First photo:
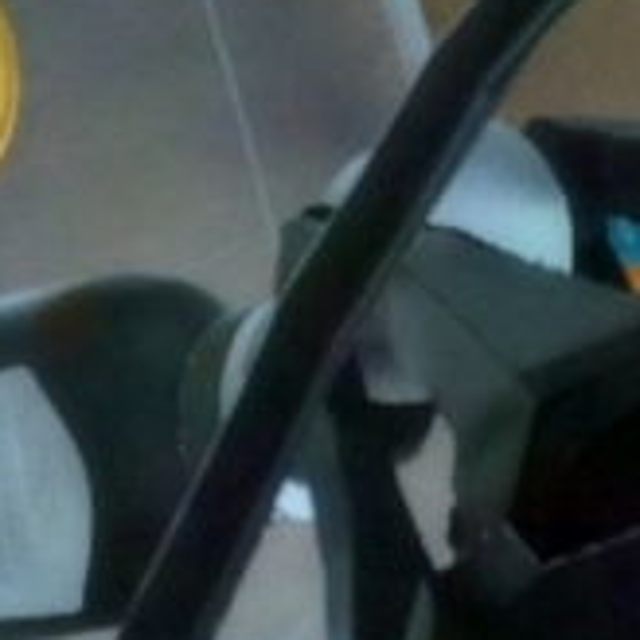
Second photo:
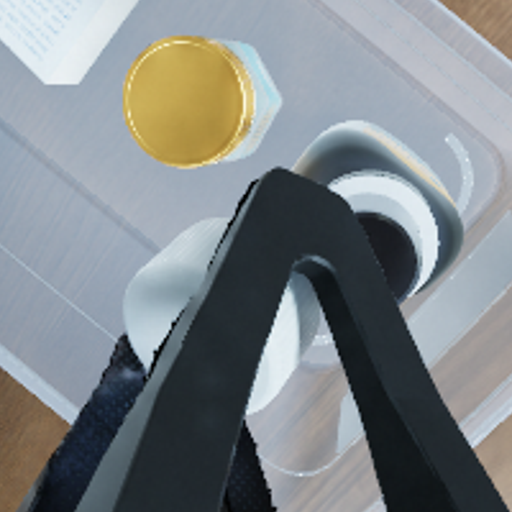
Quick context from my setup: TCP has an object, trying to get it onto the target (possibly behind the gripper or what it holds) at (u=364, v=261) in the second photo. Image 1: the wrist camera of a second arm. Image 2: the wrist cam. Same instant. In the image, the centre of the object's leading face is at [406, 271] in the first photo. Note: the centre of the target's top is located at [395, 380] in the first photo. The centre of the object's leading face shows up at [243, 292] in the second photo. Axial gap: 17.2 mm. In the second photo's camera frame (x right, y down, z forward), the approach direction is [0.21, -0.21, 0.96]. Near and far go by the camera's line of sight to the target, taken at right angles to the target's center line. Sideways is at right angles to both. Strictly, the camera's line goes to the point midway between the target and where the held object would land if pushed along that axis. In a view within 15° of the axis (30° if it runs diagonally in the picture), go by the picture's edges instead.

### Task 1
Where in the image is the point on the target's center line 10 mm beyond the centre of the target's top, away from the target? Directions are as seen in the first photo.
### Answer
[453, 363]
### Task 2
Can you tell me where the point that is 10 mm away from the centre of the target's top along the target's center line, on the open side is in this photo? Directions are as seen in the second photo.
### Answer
[362, 275]
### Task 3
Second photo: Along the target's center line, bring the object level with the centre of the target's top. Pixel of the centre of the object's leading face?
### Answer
[262, 266]
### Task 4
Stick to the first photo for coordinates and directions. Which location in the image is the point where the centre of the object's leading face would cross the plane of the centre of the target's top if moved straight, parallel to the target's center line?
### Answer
[304, 303]
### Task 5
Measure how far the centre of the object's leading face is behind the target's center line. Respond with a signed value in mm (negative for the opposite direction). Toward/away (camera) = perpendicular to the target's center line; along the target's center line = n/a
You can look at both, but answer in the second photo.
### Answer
10
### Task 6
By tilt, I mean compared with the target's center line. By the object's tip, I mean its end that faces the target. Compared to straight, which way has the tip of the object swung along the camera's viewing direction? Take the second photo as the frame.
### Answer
Toward the camera
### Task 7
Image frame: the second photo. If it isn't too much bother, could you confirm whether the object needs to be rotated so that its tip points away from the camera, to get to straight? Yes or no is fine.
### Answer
Yes
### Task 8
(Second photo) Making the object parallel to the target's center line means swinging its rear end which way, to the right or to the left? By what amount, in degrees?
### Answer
Right, 8°
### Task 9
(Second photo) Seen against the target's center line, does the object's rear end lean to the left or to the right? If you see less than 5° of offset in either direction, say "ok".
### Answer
Left
